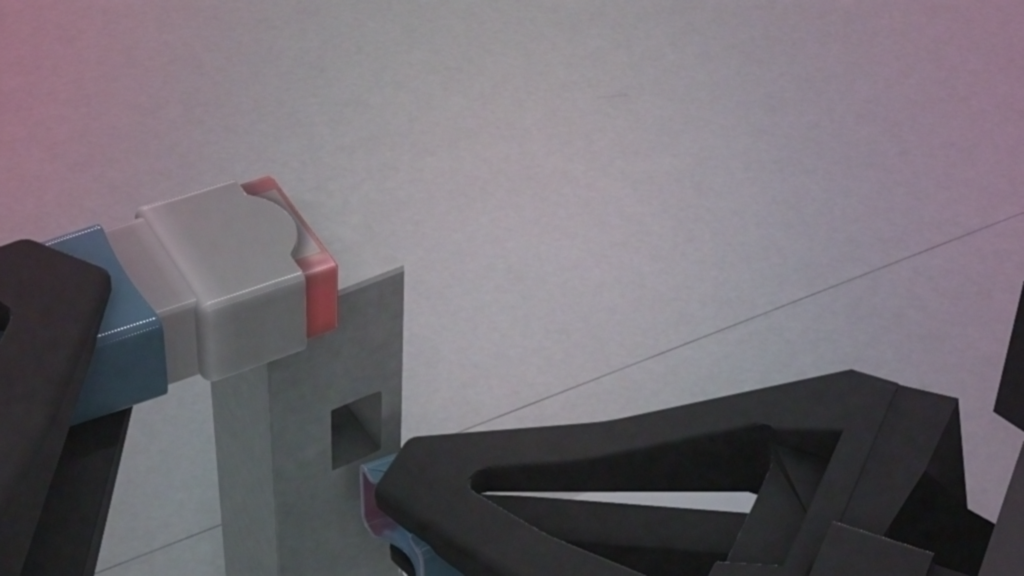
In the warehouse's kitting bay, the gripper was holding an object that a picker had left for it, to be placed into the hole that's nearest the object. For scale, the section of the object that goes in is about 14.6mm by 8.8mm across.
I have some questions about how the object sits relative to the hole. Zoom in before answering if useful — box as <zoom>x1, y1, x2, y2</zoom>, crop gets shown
<zoom>270, 266, 580, 576</zoom>
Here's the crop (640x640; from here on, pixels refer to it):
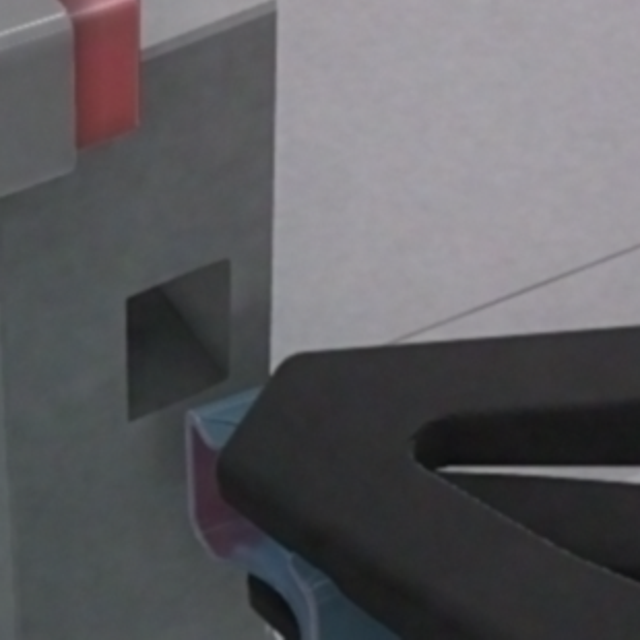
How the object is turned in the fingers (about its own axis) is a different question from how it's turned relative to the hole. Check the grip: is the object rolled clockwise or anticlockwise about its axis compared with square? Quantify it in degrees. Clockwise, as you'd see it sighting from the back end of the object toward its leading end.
clockwise, 1°
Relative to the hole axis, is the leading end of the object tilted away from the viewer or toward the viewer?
away
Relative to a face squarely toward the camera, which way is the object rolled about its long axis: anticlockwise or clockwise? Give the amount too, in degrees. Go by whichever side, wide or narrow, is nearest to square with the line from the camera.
clockwise, 22°
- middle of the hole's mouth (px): (178, 339)
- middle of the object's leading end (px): (234, 446)
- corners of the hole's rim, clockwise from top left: (125, 298), (230, 254), (229, 380), (127, 423)
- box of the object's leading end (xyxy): [183, 365, 283, 525]
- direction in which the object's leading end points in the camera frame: [-0.49, -0.58, 0.65]
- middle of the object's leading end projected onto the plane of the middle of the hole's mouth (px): (166, 355)
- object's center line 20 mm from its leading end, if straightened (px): (359, 616)
